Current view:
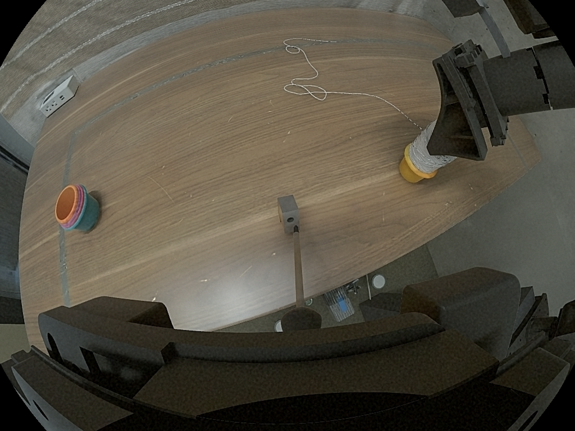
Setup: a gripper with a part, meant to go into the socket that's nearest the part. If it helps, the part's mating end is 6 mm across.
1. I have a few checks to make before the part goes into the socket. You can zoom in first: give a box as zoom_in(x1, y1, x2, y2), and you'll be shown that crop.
zoom_in(240, 180, 340, 280)
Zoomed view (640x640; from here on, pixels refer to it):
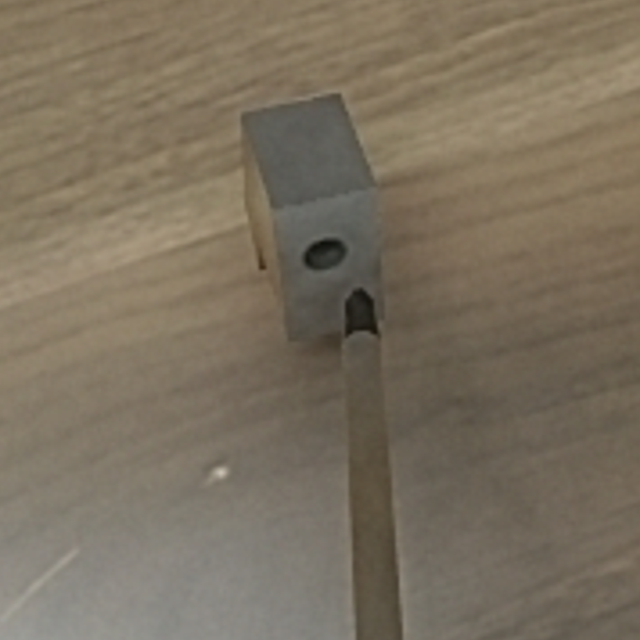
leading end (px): (358,291)
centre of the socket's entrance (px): (324,254)
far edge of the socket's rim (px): (329,267)
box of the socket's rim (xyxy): [304, 239, 345, 269]
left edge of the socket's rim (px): (304,261)
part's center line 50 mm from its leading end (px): (370,514)
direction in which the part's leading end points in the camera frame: [0.00, -0.57, 0.82]
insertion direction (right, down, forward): [-0.23, -0.69, 0.69]
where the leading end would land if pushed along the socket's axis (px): (354,279)
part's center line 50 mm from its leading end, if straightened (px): (449,544)

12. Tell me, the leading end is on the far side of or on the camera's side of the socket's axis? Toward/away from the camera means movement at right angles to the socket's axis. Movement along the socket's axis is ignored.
far side

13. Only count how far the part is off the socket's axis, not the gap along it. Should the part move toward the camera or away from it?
toward

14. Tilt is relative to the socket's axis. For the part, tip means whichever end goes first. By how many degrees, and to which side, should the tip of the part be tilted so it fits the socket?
10° to the left

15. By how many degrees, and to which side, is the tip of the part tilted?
10° to the right

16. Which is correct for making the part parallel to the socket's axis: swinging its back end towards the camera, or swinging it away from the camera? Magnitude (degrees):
away, 13 degrees

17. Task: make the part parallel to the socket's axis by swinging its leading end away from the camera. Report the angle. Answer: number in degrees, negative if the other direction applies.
-13

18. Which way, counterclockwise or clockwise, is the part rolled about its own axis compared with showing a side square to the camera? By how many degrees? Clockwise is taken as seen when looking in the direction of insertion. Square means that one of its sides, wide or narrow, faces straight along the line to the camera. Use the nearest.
Unclear from this view: probably between 24 degrees clockwise and 9 degrees counterclockwise. A closer look or another angle would help.
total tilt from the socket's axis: 17 degrees
